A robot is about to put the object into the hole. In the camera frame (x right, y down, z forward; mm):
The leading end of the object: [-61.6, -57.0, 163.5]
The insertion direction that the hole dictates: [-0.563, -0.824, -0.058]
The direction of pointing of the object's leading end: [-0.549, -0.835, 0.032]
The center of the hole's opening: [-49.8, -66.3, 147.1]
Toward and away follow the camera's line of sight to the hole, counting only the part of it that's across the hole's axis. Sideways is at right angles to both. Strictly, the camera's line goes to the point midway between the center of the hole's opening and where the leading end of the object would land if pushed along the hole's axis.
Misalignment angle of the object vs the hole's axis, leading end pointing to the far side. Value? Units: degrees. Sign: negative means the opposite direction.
5
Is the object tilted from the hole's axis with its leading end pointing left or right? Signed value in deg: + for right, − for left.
1
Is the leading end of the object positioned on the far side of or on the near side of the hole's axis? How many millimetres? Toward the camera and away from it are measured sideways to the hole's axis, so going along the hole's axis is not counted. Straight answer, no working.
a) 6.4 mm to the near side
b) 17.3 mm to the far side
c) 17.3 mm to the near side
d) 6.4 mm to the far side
b
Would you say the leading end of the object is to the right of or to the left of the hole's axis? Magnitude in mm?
Left, 13.8 mm
